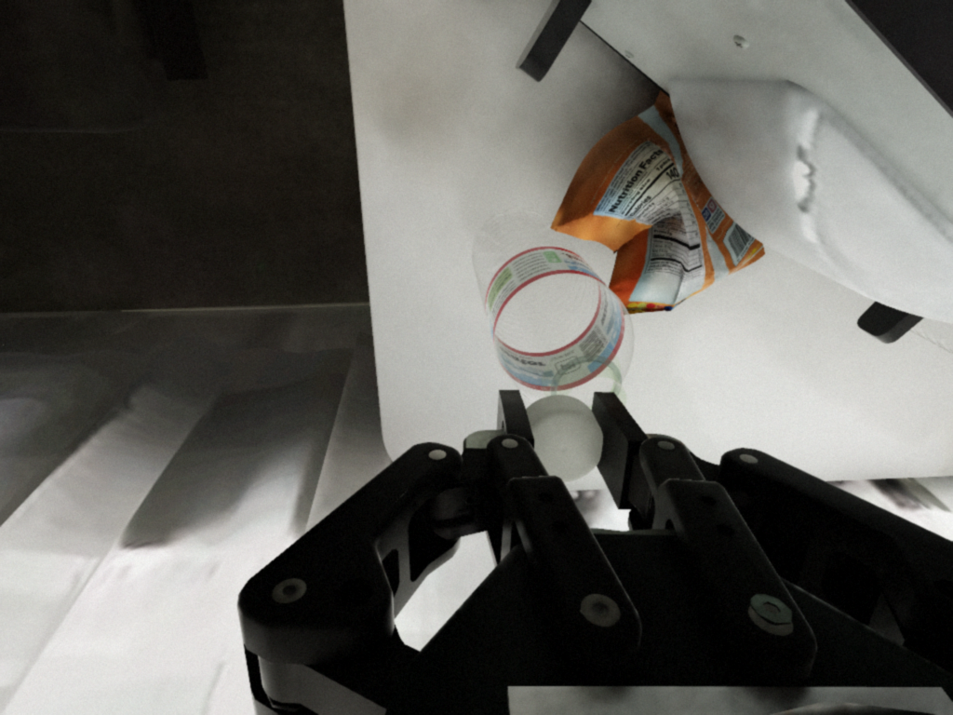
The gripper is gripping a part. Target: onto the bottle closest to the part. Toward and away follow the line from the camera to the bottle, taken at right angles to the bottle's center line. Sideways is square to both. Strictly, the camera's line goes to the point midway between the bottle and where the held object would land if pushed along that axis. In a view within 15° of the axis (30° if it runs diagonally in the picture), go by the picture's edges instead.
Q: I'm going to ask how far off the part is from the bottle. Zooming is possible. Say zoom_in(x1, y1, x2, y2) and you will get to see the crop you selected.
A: zoom_in(420, 260, 680, 520)
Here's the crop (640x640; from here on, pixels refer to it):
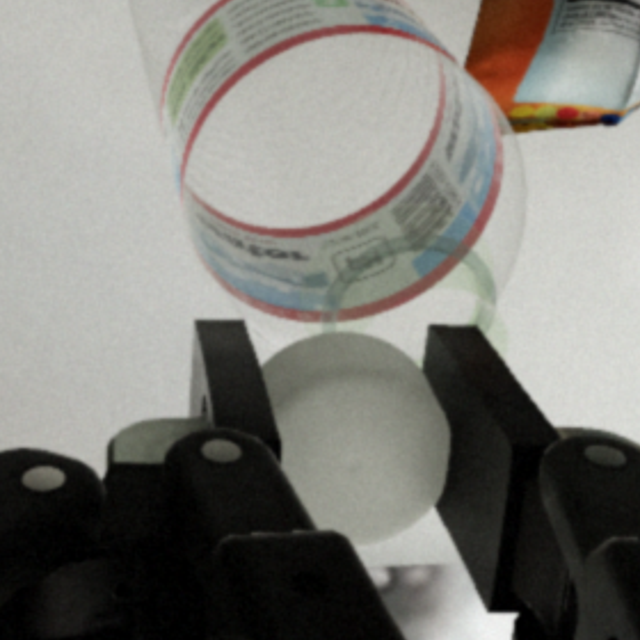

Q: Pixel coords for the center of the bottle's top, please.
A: (410, 315)

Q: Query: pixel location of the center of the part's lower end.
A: (335, 423)

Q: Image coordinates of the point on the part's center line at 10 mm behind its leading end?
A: (349, 459)

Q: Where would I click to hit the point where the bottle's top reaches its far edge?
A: (435, 379)

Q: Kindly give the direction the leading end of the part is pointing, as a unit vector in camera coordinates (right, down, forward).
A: [-0.03, -0.33, 0.94]

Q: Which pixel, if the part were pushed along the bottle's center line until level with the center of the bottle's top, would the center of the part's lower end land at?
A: (295, 311)

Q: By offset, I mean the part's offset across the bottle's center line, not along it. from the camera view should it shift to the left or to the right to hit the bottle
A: to the right

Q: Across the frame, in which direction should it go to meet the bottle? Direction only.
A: right

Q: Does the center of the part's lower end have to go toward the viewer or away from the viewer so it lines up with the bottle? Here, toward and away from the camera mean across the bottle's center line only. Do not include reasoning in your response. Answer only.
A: Away

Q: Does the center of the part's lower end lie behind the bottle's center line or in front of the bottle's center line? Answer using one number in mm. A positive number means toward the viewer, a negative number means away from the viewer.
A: 9.3

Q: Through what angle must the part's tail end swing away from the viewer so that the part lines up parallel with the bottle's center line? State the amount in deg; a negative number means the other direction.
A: 11
